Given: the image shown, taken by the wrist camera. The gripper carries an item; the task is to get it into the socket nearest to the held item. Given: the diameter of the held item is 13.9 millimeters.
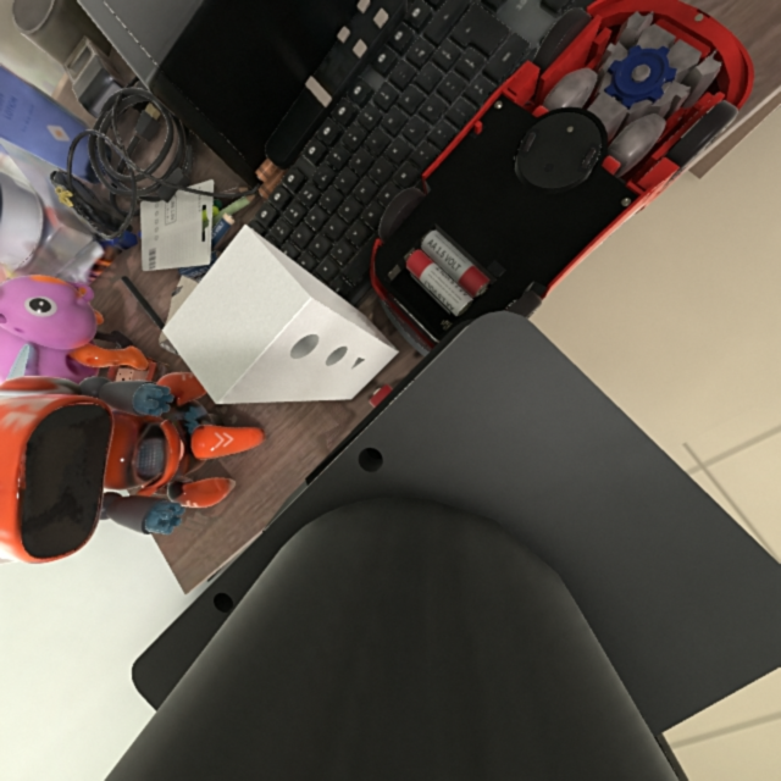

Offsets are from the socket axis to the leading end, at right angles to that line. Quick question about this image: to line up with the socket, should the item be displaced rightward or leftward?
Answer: It should be displaced leftward.
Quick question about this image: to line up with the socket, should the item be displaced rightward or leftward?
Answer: It should be displaced leftward.
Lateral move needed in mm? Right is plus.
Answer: -3.8 mm
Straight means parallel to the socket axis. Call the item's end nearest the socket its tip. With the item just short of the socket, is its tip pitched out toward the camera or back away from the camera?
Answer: Out toward the camera
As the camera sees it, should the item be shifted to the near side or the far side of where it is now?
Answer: the far side
